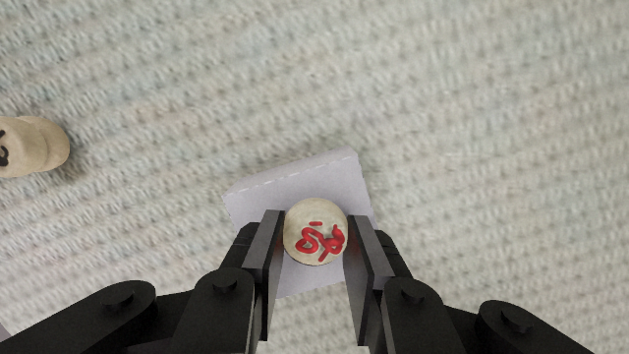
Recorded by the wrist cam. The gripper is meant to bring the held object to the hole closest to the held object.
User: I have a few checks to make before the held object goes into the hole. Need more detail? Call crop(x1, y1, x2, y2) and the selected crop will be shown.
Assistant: crop(240, 120, 400, 280)
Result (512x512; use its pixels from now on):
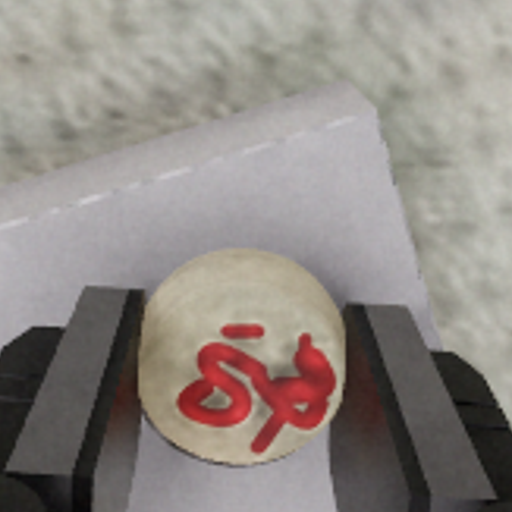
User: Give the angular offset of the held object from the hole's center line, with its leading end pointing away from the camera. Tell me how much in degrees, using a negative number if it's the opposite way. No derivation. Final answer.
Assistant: -6
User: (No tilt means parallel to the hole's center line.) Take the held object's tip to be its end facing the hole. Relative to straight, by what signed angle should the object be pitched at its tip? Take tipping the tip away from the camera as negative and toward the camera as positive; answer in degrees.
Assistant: -6°
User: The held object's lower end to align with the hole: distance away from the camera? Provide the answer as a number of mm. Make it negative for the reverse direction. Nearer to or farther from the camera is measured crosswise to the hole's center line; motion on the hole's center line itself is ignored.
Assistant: 6.0
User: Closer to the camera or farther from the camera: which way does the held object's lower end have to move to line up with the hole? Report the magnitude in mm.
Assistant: Farther, 6.0 mm
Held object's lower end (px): (241,332)
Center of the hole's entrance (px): (237,370)
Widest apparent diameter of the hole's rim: 216 px
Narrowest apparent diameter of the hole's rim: 197 px
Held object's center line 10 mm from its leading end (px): (241,377)
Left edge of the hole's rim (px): (129,371)
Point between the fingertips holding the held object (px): (239,399)
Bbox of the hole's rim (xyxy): [129, 268, 345, 467]
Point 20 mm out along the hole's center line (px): (237,457)
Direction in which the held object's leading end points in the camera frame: [0.00, -0.35, 0.94]
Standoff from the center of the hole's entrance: 1.7 mm
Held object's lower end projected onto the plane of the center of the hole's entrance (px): (241,326)
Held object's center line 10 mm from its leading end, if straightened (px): (241,368)
